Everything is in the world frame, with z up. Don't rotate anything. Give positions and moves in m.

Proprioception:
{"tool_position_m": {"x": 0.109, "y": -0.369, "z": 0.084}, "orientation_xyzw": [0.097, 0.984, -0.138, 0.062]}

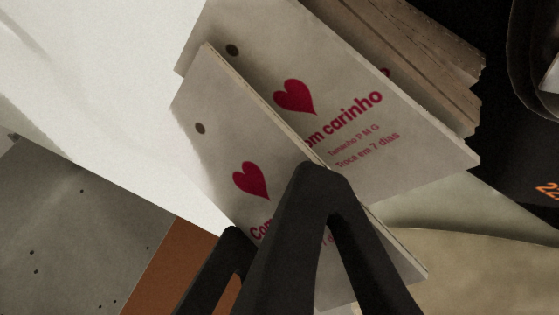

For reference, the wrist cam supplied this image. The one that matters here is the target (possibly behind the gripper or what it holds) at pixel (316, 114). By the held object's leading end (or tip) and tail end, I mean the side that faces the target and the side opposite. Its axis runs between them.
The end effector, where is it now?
{"x": 0.109, "y": -0.369, "z": 0.084}
